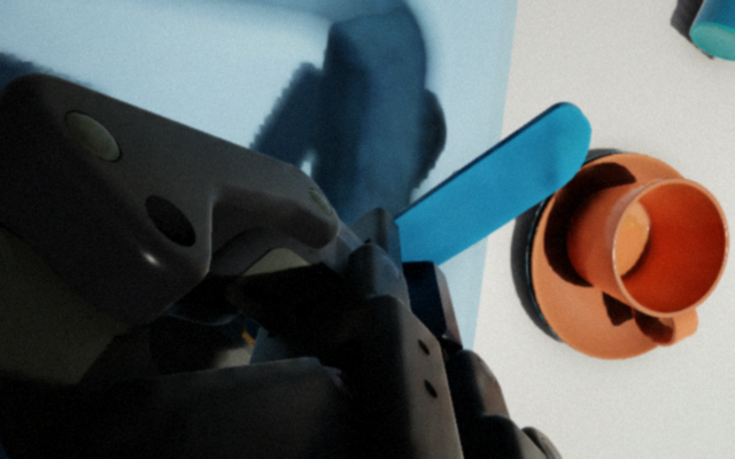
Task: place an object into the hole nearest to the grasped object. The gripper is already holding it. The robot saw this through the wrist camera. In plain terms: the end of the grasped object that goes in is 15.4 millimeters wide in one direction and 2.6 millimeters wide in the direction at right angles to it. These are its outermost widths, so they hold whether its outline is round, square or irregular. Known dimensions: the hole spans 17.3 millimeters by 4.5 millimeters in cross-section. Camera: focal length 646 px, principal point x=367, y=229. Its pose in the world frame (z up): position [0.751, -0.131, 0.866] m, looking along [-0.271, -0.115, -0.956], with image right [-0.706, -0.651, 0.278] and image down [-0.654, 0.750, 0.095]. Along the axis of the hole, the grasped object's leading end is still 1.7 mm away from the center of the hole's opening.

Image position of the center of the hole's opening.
x=266, y=350
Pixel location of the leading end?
x=257, y=339
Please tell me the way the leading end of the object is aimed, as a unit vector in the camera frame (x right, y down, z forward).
[-0.74, 0.51, 0.44]
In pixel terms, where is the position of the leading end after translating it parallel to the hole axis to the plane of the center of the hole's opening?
x=254, y=342
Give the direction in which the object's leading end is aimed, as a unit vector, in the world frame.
[0.06, 0.81, -0.58]
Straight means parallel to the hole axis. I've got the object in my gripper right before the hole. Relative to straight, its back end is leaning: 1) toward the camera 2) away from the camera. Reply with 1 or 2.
1
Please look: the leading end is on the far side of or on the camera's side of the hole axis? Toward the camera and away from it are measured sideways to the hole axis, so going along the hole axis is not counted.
Camera's side
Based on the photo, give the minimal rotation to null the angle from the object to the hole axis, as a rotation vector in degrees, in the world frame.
[6, 2, 3]
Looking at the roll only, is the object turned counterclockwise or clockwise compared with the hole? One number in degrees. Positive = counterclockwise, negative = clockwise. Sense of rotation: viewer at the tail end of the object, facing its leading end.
7.0
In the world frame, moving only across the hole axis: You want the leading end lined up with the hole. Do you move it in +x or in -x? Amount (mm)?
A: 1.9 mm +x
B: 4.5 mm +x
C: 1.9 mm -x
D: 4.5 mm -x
D
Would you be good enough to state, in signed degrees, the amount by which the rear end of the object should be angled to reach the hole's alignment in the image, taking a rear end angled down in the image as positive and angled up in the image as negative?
-5.4°
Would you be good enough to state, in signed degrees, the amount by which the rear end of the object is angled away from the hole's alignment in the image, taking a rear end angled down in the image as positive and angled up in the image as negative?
+5.4°
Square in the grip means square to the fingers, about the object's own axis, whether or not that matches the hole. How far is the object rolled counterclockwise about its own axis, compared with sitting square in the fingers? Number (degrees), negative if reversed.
9.2
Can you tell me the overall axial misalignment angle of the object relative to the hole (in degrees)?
6.8
